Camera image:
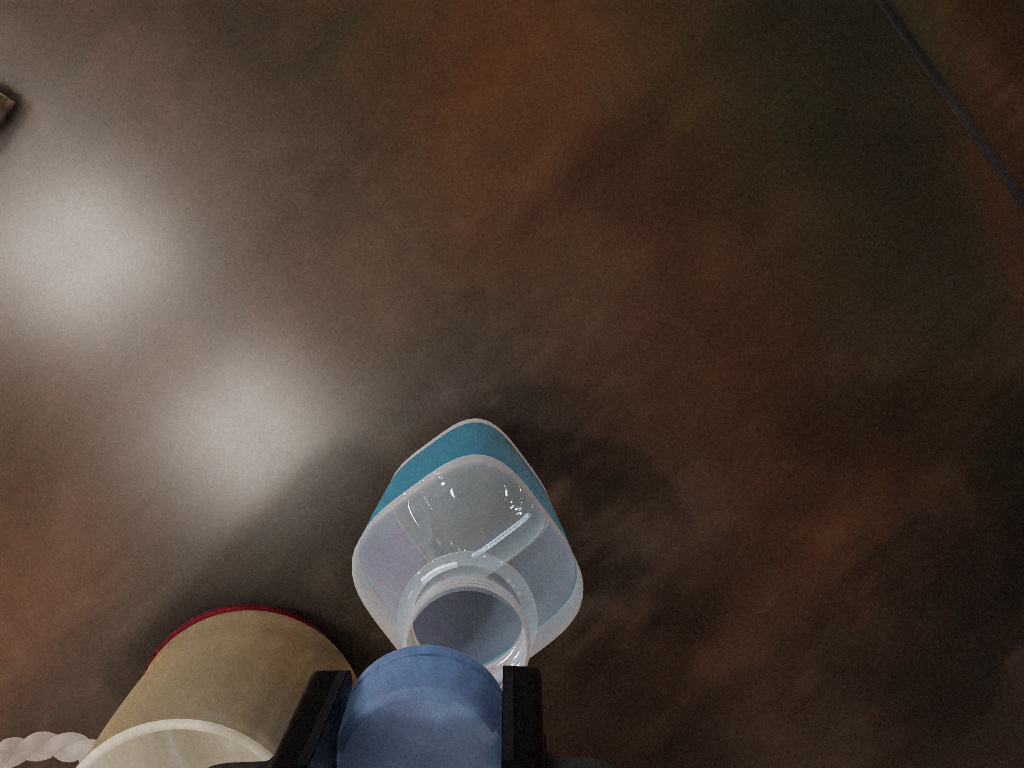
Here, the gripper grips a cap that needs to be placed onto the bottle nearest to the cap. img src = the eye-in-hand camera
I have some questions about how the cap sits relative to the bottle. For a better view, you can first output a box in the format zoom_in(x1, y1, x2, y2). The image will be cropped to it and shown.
zoom_in(270, 398, 640, 768)
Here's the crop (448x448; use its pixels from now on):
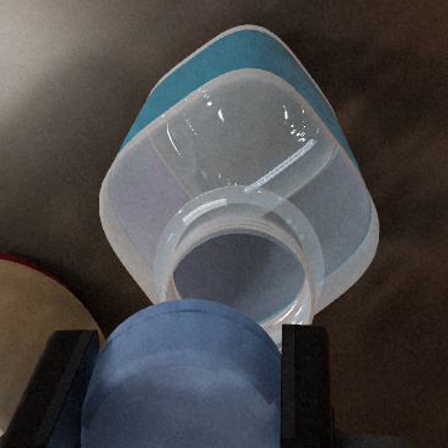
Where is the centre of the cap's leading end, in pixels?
[190, 388]
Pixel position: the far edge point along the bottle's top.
[232, 378]
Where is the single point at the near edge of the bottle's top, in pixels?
[243, 227]
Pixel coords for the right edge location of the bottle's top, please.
[315, 307]
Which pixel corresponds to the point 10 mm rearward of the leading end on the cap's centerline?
[184, 427]
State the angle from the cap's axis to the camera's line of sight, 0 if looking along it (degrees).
33°
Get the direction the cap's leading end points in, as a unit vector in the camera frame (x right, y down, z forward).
[-0.02, -0.19, 0.98]
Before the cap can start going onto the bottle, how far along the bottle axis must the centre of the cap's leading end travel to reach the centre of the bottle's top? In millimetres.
17.4 mm
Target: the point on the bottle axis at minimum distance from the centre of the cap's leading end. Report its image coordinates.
[237, 346]
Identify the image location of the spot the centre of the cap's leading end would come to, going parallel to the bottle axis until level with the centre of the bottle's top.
[196, 341]
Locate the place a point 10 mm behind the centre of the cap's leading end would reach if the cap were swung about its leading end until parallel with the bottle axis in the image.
[186, 420]
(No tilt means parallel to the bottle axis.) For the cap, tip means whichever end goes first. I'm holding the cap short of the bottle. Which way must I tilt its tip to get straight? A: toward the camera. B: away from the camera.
B
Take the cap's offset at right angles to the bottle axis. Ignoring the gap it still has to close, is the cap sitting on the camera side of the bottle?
No
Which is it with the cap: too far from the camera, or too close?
Too far from the camera, 7.2 mm.
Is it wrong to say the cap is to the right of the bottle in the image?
Yes
